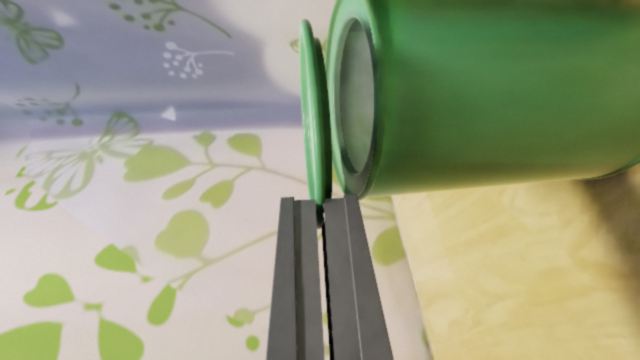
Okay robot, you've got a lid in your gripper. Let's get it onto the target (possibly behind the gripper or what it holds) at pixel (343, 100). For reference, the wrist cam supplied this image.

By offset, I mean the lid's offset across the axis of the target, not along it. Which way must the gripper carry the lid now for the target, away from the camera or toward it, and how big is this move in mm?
Away from the camera, 21.3 mm.
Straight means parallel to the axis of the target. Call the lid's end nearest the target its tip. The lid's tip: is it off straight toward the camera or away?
Toward, by 5°.
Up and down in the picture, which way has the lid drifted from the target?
Down
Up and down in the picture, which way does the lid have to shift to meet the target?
Up
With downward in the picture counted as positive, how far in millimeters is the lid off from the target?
+12.7 mm
